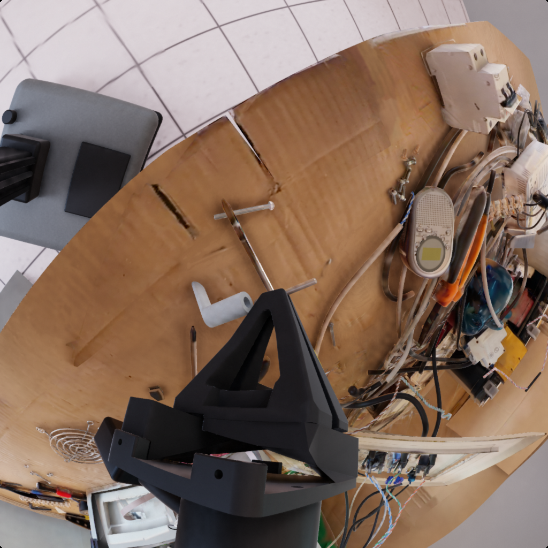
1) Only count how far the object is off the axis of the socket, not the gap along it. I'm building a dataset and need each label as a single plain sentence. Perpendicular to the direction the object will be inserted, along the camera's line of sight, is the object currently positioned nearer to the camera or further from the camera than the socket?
It is positioned further from the camera.

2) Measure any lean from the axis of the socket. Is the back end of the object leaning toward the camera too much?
No

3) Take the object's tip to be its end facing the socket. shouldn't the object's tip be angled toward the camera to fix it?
no

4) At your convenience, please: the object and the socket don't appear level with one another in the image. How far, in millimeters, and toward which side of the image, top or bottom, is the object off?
Toward the bottom, 3.1 mm

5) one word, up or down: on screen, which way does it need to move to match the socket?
up
